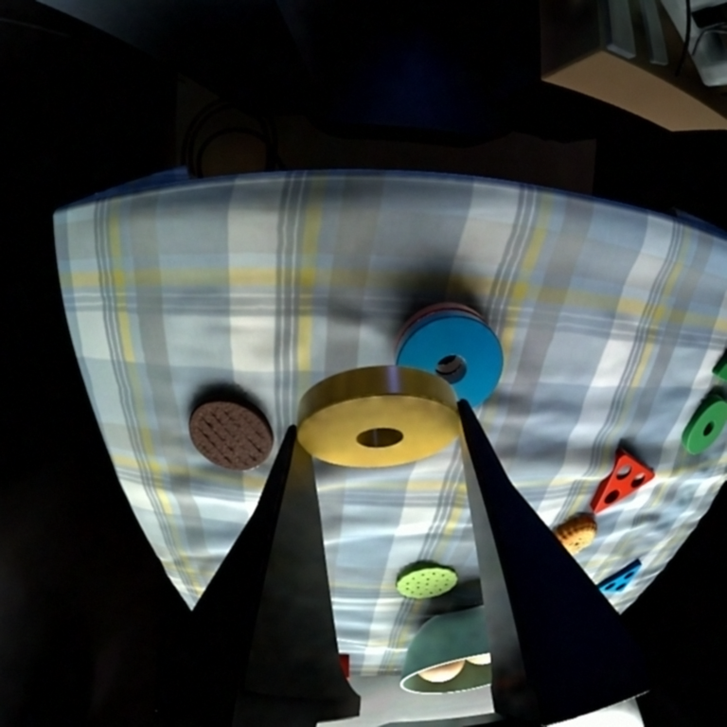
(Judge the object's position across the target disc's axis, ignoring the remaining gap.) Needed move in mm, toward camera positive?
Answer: -18 mm
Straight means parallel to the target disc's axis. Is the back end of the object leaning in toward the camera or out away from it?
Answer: away
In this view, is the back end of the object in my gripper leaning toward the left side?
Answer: Yes
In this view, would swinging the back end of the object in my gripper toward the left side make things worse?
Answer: Yes
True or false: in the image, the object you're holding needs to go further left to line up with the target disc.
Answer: False
